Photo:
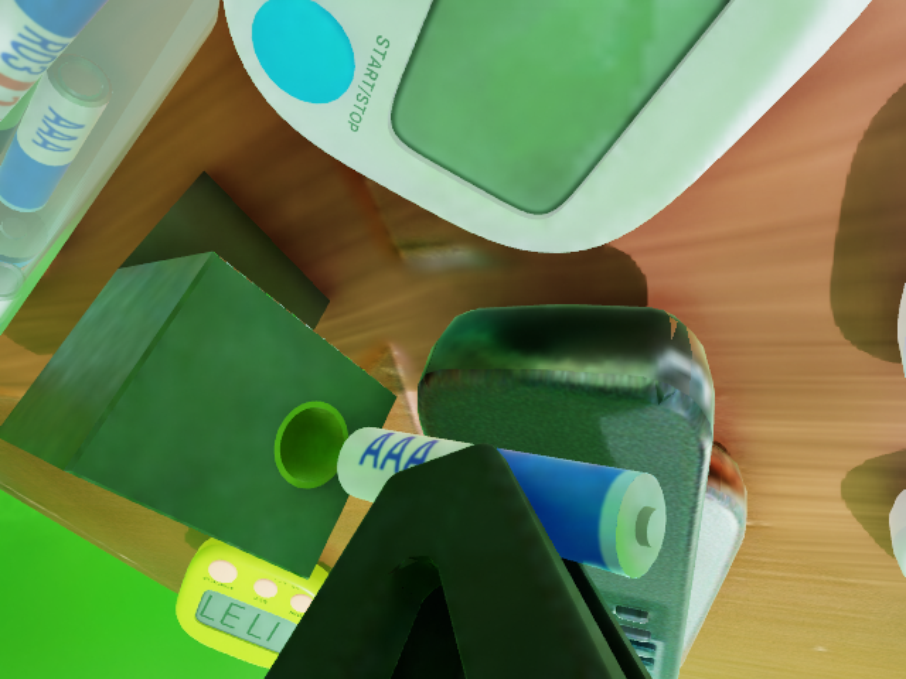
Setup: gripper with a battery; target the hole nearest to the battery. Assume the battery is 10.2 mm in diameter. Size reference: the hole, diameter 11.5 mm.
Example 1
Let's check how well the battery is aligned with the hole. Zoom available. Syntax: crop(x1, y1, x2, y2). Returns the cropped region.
crop(180, 220, 610, 650)
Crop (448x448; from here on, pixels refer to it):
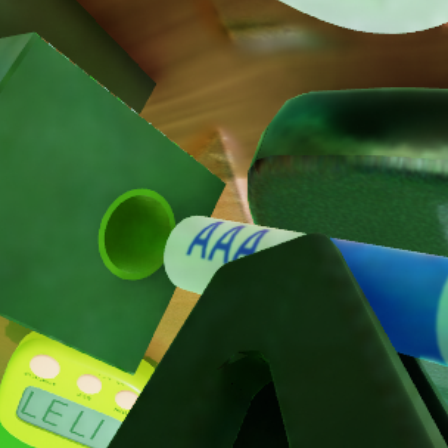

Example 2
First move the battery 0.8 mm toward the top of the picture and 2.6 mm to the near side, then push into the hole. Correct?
Yes. It's already straight, so go ahead.
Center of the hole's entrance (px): (138, 234)
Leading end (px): (191, 252)
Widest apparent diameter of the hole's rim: 80 px
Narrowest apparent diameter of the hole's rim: 64 px
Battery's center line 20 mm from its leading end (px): (296, 276)
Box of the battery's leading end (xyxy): [161, 215, 219, 288]

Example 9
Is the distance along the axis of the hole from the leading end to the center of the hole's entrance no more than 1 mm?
No
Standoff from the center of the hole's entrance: 9.7 mm
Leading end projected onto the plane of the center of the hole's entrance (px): (151, 242)
